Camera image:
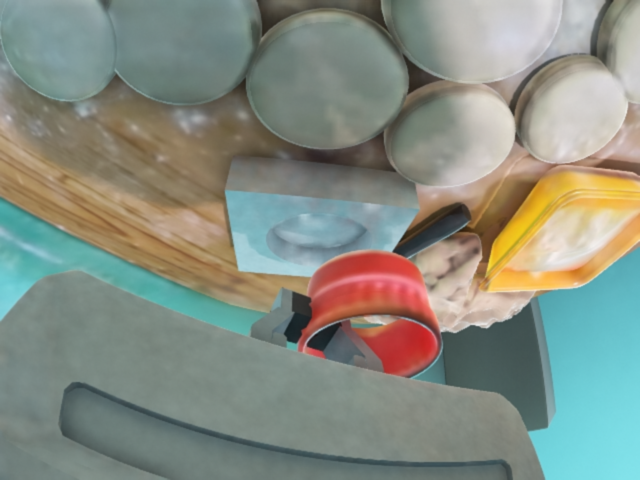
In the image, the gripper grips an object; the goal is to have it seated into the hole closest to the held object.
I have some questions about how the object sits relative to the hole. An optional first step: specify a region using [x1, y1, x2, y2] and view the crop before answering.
[180, 60, 530, 410]
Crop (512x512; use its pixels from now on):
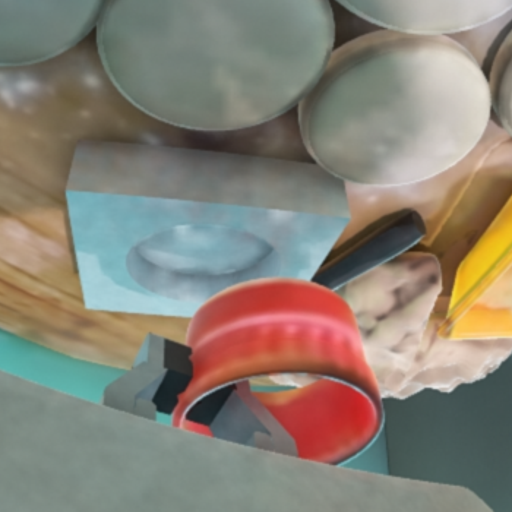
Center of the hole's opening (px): [203, 268]
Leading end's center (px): [272, 343]
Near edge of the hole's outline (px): [197, 224]
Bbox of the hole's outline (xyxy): [125, 224, 280, 302]
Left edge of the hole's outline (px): [127, 270]
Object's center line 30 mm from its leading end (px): [277, 408]
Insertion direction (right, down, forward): [0.02, -0.86, 0.51]
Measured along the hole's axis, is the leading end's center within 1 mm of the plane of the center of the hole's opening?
No
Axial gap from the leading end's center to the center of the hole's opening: 42 mm
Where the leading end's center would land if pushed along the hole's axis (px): [267, 249]
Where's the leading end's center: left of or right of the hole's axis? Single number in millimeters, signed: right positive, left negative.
+28
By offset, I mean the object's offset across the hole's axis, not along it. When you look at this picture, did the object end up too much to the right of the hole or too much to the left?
right
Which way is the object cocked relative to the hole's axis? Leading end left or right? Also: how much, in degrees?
Right, 0.5°
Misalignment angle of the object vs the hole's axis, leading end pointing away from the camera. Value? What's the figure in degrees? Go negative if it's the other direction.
+20.9
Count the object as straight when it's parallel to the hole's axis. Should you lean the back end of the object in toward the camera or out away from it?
away
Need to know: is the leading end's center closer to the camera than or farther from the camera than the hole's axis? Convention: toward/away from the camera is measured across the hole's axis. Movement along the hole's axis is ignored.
Closer
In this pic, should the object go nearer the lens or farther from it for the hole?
Farther
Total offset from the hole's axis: 32 mm
